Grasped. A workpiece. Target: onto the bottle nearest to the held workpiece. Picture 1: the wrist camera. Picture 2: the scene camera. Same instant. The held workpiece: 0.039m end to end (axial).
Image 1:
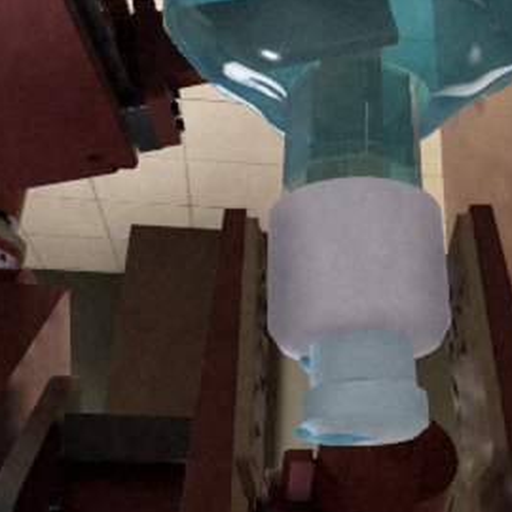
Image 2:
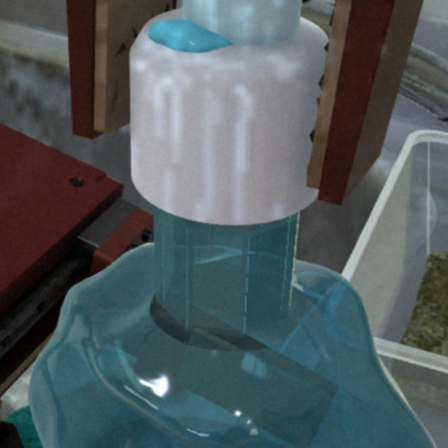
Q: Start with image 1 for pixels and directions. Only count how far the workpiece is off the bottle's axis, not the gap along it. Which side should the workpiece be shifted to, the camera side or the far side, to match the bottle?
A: The camera side, 1.6 mm.
